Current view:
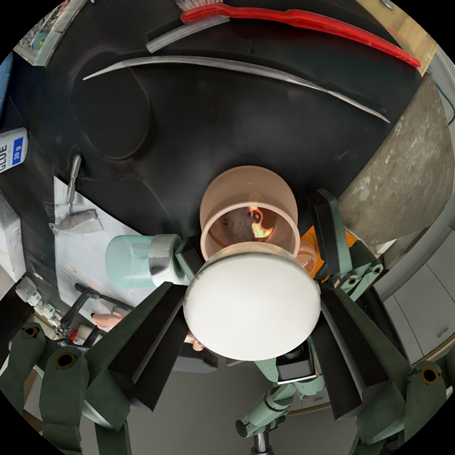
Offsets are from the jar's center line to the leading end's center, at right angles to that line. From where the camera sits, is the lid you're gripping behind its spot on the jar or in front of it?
Behind

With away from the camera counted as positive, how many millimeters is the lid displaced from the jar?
17.4 mm

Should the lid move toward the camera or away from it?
toward

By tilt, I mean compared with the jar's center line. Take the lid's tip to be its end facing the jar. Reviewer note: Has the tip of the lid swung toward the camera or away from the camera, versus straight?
The tip has swung 18.1° away from the camera.
